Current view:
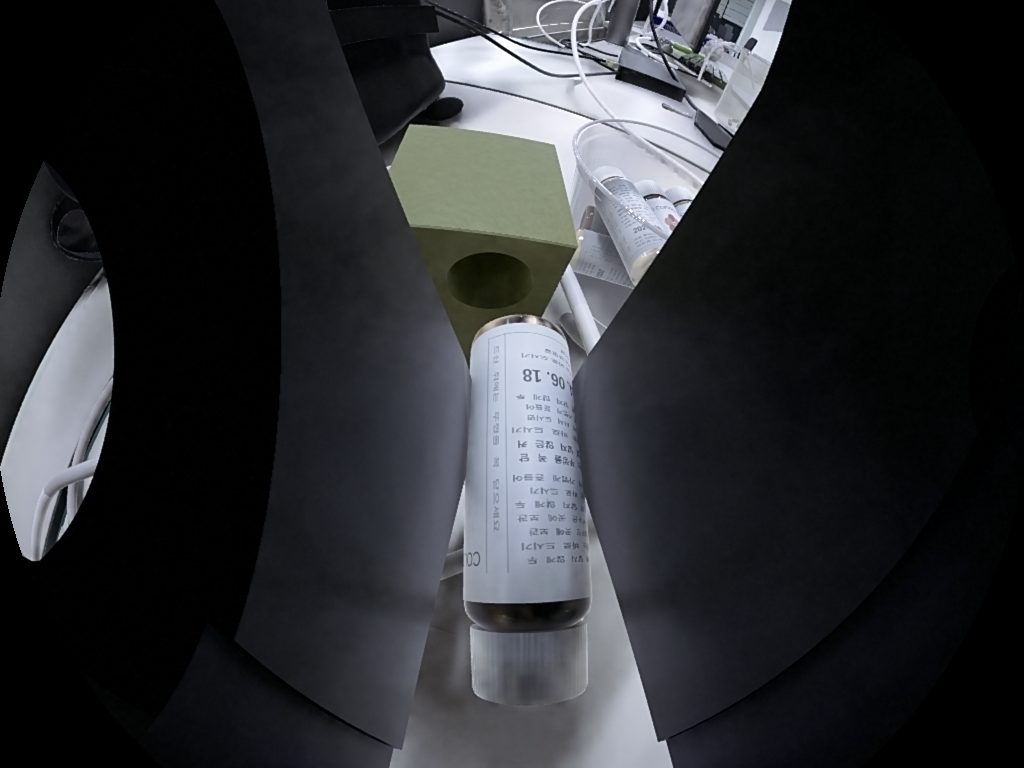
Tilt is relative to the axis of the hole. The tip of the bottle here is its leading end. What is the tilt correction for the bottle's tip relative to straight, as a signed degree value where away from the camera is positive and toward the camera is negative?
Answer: -7.1°

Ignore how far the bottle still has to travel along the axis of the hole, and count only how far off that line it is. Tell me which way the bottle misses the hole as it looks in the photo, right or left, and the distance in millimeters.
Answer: Right, 7.6 millimeters
